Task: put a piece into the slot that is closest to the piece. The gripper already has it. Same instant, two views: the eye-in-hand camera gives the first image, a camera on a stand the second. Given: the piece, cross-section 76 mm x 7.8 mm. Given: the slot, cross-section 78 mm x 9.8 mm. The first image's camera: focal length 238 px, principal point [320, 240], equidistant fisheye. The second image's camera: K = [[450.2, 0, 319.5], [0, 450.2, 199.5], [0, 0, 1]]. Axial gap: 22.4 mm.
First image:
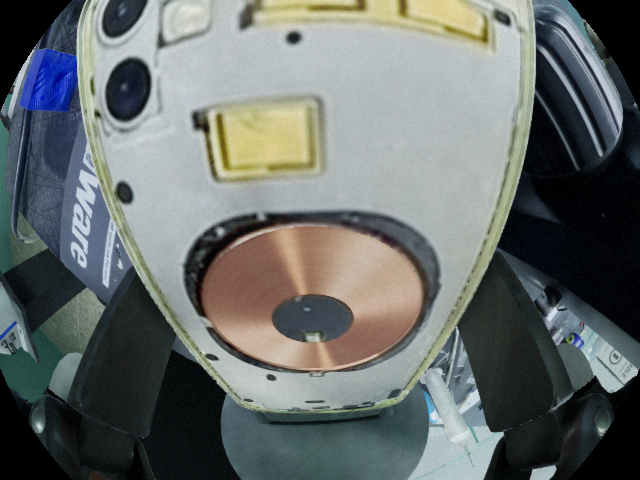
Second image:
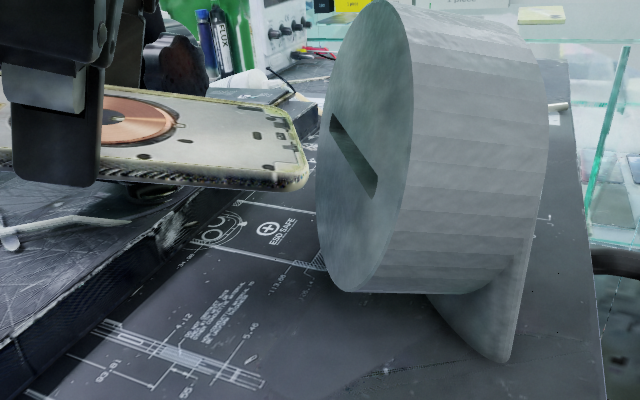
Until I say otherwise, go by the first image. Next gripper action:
Move the piece 1.7 mm to the right. Then slide it straight in.
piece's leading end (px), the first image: [320, 406]
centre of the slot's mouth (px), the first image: [324, 415]
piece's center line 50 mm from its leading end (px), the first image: [316, 362]
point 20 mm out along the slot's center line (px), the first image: [324, 406]
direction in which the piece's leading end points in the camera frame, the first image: [0.03, 0.83, 0.56]
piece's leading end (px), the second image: [298, 144]
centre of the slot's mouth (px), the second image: [349, 149]
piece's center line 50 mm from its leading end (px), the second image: [171, 131]
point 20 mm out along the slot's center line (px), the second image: [303, 144]
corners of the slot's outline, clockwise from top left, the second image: [332, 111], [379, 177], [372, 202], [328, 130]
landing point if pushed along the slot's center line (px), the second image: [350, 149]
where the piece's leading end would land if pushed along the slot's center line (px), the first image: [321, 417]
